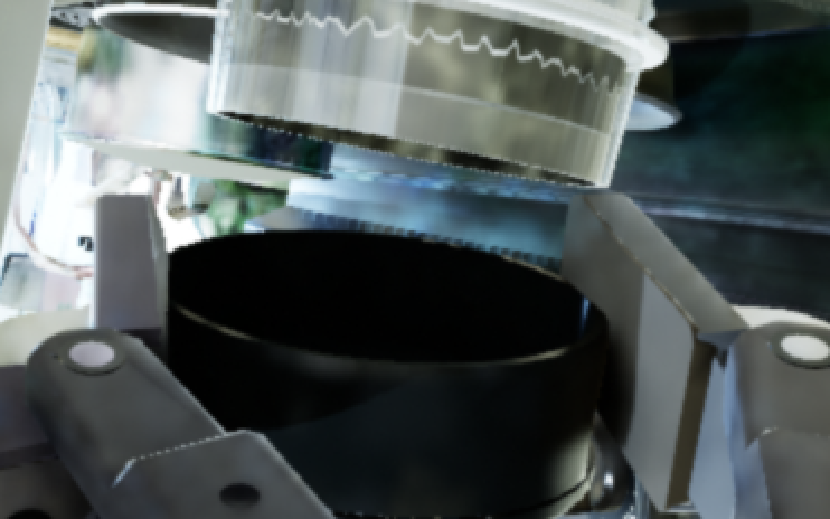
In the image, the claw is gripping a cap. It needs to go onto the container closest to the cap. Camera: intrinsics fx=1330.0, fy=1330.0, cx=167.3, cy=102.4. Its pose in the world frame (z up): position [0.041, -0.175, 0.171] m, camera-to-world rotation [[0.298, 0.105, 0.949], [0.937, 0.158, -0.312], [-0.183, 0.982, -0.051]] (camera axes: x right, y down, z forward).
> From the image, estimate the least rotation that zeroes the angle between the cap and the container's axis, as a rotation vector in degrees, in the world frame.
[3, -14, 0]

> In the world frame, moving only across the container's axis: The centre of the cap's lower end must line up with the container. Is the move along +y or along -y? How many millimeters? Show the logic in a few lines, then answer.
Move right ≈ 0.6 mm, along [0.14, 0.99, 0.00]
Move to the far side ≈ 0.6 mm, along [0.99, -0.14, 0.00]
y: 0.6 × 0.99 + 0.6 × -0.14 = 0.5 mm
Answer: 0.5 mm +y

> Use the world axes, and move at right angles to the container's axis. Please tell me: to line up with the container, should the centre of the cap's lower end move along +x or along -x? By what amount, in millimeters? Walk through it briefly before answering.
Move right ≈ 0.6 mm, along [0.14, 0.99, 0.00]
Move to the far side ≈ 0.6 mm, along [0.99, -0.14, 0.00]
x: 0.6 × 0.14 + 0.6 × 0.99 = 0.7 mm
Answer: 0.7 mm +x

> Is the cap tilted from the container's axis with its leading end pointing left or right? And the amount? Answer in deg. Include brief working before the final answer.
Leading end at [372, 286]
10 mm back along its center line: [365, 366]
If it were straight, that would be at [357, 369]
The difference has a component of 7.5 px right
At about 8.43 px/mm, that's 7.5 / 8.43 = 0.9 mm
Its rear end leans asin(0.9 / 10) = 5° that way, so its leading end points left
Answer: 5° left

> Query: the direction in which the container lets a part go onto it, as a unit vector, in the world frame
[0.00, 0.00, -1.00]

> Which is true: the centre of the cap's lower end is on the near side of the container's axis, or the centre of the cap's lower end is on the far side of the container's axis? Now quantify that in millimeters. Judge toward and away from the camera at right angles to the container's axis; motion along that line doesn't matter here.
Hard to tell from this view: somewhere between 20.0 mm to the near side and 4.0 mm to the far side. A closer look or another angle would help.

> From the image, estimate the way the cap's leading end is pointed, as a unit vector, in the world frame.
[-0.24, -0.06, -0.97]

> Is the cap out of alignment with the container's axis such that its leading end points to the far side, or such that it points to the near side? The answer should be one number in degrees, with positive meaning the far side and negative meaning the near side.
-13

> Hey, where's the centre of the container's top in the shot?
[401, 151]

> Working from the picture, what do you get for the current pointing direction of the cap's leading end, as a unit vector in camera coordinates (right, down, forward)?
[0.05, -0.99, -0.16]

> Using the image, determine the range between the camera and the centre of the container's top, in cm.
16.4 cm

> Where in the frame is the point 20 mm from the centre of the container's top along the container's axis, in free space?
[372, 314]

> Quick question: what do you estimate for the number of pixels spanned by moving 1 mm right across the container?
8.4

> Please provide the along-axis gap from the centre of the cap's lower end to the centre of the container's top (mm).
16.7

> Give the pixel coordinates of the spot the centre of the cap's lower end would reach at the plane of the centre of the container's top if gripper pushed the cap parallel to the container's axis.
[396, 150]
